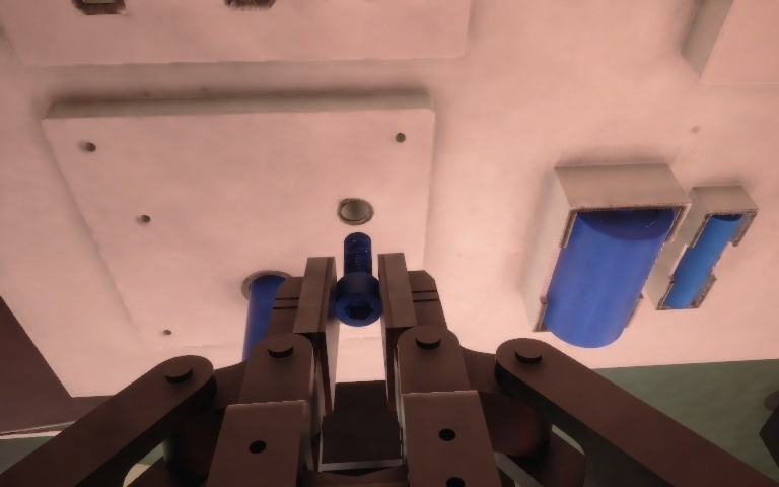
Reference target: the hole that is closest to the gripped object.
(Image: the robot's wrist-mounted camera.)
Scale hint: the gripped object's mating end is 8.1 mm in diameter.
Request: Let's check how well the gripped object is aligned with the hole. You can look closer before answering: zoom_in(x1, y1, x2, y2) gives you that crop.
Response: zoom_in(240, 130, 520, 410)
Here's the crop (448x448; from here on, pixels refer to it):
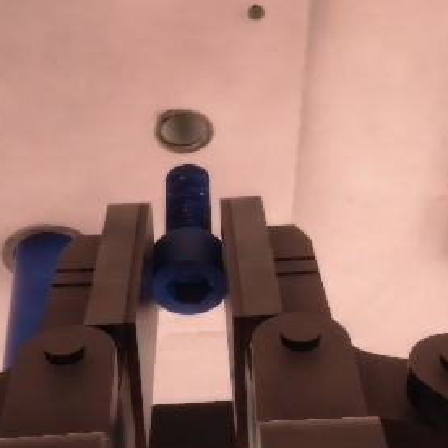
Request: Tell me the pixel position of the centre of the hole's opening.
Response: (182, 131)
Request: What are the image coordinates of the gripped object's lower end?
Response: (187, 179)
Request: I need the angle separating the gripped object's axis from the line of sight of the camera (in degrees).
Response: 39°
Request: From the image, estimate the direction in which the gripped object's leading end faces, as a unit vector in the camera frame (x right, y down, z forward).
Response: [-0.05, -0.63, 0.78]
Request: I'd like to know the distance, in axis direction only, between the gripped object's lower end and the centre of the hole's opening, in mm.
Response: 23.3 mm
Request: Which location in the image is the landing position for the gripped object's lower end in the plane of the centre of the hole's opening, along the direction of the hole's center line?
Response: (183, 96)
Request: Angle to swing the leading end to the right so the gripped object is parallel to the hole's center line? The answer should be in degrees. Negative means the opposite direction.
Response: -1
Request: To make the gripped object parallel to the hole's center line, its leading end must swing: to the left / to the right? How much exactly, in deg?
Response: left, 1°
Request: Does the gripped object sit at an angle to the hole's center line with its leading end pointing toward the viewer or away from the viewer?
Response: away
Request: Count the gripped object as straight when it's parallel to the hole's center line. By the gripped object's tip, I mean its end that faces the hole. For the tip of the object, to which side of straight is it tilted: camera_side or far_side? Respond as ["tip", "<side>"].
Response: ["tip", "far_side"]
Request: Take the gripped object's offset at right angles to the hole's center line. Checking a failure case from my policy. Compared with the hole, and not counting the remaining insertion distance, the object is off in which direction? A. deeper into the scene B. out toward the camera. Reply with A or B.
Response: B
